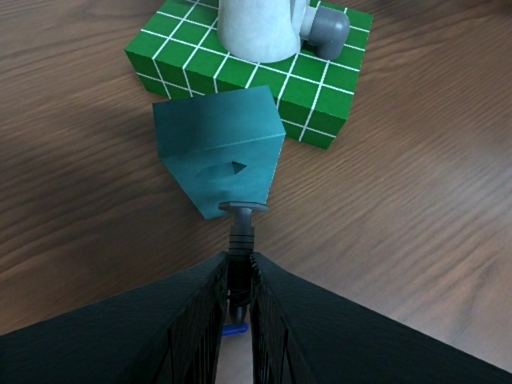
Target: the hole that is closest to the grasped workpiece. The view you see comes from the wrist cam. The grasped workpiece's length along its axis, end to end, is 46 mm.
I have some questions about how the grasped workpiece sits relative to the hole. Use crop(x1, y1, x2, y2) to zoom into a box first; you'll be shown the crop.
crop(70, 70, 360, 360)
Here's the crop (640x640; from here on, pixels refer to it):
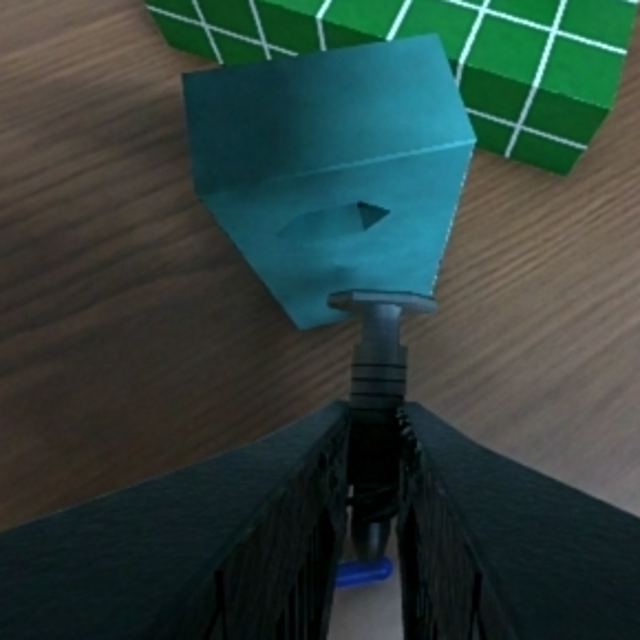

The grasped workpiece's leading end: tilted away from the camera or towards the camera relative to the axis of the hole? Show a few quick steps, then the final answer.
If it were straight, the grasped workpiece would be seen about 73° from end-on
It's seen about 78° from end-on
Its tail end leans 78 - 73 = 5° away from the camera, so its leading end points towards the camera
Answer: towards

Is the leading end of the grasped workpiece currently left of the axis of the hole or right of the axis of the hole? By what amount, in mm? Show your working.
Leading end at [382, 295], hole at [333, 223]
Gap along the axis ≈ 17.6 mm
Pushed straight in, it lands at [363, 217]
Its miss has a component of 30.2 px right
Scale that way ≈ 4.8 px/mm
Offset = 30.2 / 4.8 = 6.3 mm
Answer: 6.3 mm right

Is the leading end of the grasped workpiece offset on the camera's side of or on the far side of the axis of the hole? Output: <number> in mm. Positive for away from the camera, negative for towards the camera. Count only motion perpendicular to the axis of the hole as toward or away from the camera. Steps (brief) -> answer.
Leading end at [382, 295], hole at [333, 223]
Gap along the axis ≈ 17.6 mm
Pushed straight in, it lands at [363, 217]
Its miss has a component of 1.0 px away from the camera
Scale that way ≈ 2.19 px/mm
Offset = 1.0 / 2.19 = 0.5 mm
Answer: 0.5

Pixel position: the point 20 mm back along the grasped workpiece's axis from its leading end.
[377, 400]

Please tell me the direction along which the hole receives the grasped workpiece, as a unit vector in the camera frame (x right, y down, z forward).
[-0.25, -0.91, 0.33]

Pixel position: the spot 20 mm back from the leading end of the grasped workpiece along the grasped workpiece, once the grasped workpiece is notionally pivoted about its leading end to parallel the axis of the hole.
[408, 396]

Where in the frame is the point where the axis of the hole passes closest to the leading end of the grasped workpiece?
[351, 302]
